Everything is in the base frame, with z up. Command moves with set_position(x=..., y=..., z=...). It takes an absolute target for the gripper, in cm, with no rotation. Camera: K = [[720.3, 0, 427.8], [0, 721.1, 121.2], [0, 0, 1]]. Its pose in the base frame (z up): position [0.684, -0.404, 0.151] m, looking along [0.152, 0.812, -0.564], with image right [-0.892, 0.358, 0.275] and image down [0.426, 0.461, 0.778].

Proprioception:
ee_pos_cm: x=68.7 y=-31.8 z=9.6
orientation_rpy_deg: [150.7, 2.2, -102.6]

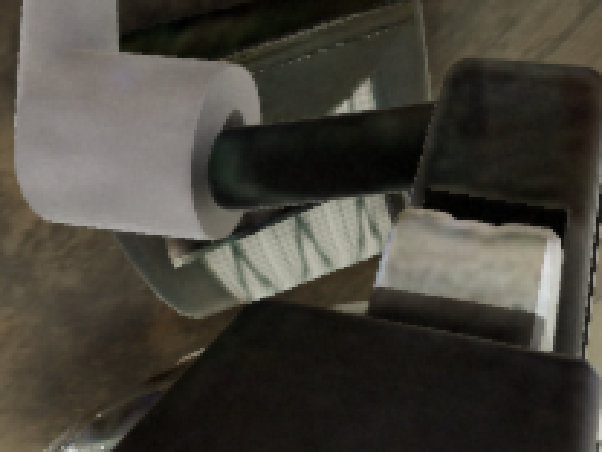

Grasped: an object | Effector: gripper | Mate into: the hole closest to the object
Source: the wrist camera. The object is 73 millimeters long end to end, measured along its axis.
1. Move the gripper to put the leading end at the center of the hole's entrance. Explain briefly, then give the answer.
Now at x=68.7 y=-31.8 z=9.6
Move by x=0.1 y=0.6 z=-0.7
x: 68.7 + 0.1 = 68.8
y: -31.8 + 0.6 = -31.2
z: 9.6 - 0.7 = 8.9
=> set_position(x=68.8, y=-31.2, z=8.9)
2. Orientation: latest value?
[150.7, 2.2, -102.6]
